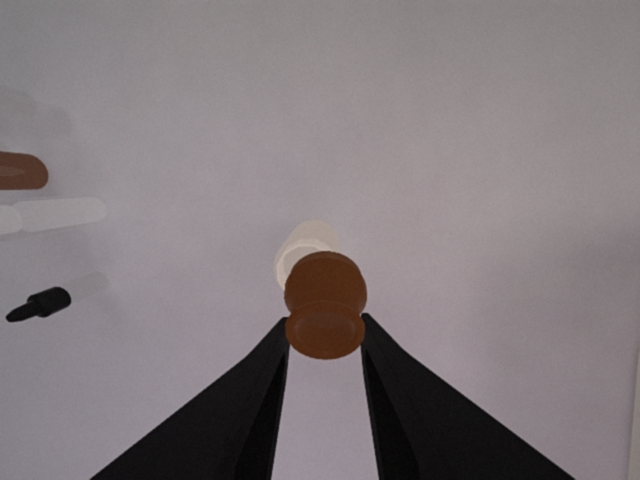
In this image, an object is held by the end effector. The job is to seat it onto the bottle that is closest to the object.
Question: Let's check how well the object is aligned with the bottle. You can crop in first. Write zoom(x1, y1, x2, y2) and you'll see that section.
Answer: zoom(260, 170, 410, 320)
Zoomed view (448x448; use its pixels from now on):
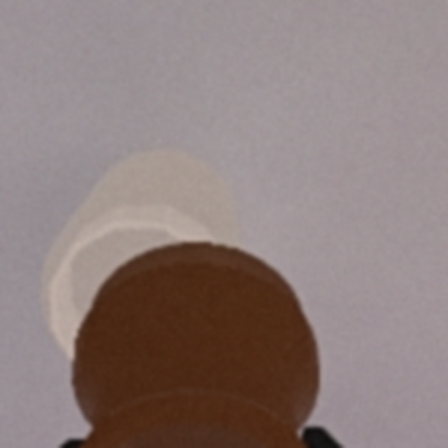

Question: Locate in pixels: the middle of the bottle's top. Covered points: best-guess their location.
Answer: [140, 308]

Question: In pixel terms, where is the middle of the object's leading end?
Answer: [195, 334]

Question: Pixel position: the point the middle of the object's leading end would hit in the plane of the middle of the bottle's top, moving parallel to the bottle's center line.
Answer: [196, 318]

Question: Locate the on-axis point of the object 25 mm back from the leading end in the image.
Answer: [194, 443]

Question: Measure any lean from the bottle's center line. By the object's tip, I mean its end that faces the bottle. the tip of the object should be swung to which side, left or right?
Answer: right

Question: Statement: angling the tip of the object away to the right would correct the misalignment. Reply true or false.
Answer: true

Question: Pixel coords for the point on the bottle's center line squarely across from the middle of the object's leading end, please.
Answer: [136, 324]

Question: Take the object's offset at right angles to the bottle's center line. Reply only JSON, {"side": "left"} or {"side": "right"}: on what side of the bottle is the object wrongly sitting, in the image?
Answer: {"side": "right"}

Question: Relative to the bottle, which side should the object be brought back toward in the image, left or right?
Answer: Left

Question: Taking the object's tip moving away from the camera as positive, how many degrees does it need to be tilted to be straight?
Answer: 15.4°

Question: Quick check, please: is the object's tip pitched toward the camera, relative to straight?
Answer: Yes

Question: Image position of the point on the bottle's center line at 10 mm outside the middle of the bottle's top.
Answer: [135, 329]

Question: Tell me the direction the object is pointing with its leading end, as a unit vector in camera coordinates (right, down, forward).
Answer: [0.03, -0.49, 0.87]
